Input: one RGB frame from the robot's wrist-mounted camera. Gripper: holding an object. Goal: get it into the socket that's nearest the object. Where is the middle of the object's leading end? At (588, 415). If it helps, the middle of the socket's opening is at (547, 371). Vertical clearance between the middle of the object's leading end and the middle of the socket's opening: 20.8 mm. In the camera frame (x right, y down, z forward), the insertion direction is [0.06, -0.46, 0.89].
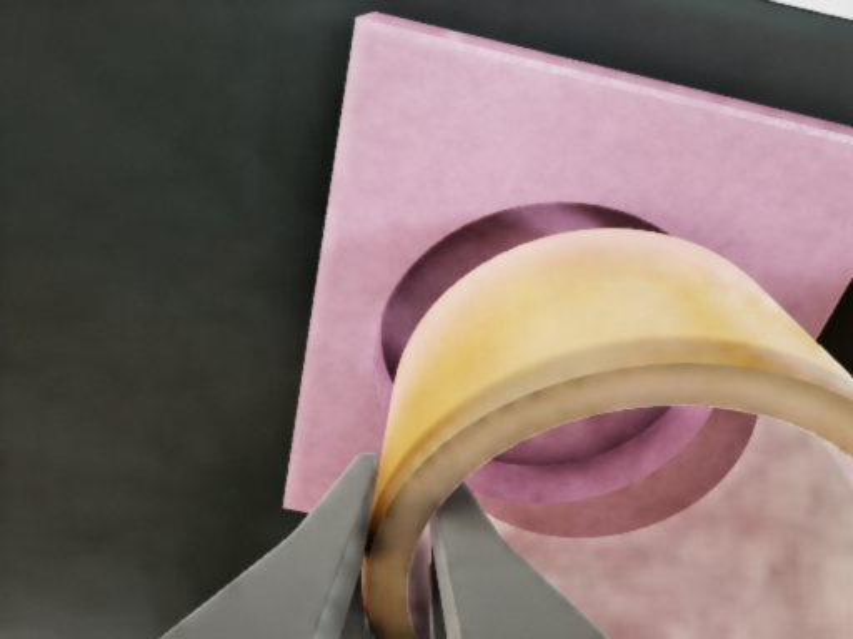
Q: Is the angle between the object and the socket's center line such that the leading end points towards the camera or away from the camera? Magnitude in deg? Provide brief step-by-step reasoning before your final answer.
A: Leading end at (588, 415)
30 mm back along its center line: (619, 517)
If it were straight, that would be at (618, 519)
The difference has a component of 1.7 px towards the camera
At about 4.34 px/mm, that's 1.7 / 4.34 = 0.4 mm
Its back end leans asin(0.4 / 30) = 1° that way, so its leading end points away from the camera
Answer: away, 1 degree
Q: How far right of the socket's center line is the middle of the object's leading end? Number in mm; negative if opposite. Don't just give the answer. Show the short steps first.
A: Leading end at (588, 415), socket at (547, 371)
Gap along the axis ≈ 20.8 mm
Pushed straight in, it lands at (574, 364)
Its miss has a component of 27.9 px right
Scale that way ≈ 4.21 px/mm
Offset = 27.9 / 4.21 = 6.6 mm
Answer: 6.6
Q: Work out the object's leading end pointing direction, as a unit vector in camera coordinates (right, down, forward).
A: [0.05, -0.45, 0.89]
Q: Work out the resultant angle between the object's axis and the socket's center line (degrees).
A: 1 degree
